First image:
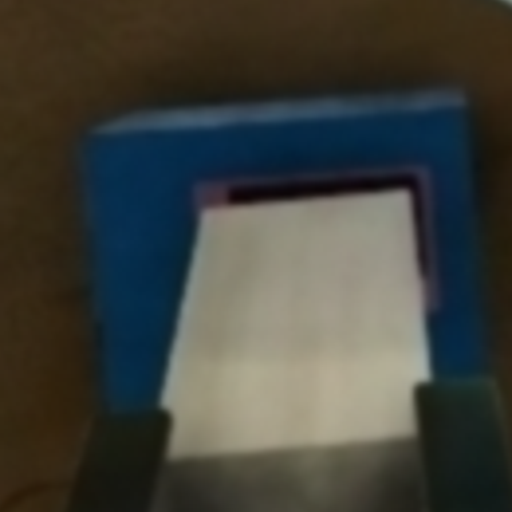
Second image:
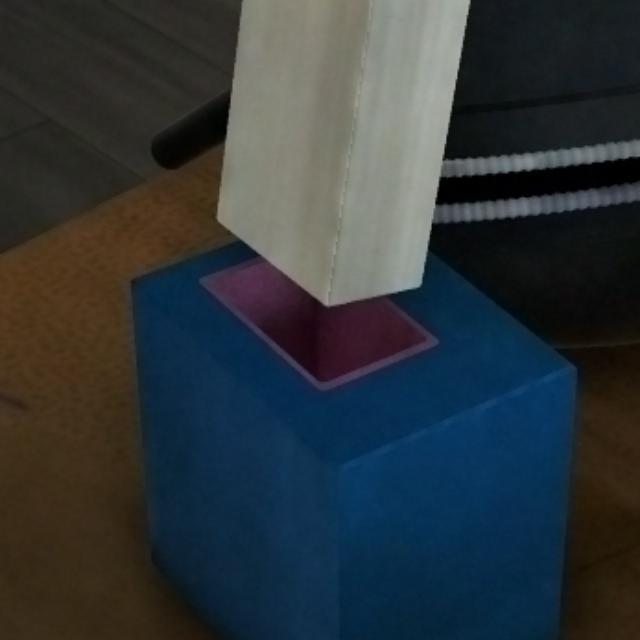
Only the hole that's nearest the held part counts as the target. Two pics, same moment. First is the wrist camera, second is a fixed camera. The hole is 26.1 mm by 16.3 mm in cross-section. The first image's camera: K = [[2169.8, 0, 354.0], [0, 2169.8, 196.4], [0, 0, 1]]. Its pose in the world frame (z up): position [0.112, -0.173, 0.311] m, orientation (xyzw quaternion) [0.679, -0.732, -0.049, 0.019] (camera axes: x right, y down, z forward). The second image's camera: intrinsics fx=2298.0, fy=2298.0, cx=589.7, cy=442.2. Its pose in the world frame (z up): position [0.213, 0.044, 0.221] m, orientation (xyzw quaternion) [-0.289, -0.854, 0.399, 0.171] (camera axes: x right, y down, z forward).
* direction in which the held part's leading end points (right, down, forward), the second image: [-0.19, 0.85, 0.50]
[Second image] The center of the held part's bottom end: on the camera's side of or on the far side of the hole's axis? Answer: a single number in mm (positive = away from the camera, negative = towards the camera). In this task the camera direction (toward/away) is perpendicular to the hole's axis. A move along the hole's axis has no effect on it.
+0.1
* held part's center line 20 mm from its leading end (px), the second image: [338, 107]
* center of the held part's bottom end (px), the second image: [317, 254]
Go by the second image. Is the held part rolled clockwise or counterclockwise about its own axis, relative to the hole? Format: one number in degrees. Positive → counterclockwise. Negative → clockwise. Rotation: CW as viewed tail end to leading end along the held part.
+1
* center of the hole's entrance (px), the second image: [317, 310]
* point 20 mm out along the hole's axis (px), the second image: [315, 177]
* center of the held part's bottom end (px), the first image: [312, 257]
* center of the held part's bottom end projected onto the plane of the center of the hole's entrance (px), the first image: [316, 248]
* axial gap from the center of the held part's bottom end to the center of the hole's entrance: 8.6 mm
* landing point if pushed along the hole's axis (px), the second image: [318, 310]
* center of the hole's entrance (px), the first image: [316, 247]
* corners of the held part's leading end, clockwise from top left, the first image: [202, 207], [410, 187], [421, 306], [216, 325]
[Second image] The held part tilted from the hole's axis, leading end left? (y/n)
yes
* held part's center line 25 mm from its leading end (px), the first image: [309, 328]
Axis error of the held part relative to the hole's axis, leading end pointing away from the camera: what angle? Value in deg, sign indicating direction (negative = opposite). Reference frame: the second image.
-7
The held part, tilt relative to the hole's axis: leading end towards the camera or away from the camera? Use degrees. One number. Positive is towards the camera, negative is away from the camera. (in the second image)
+7
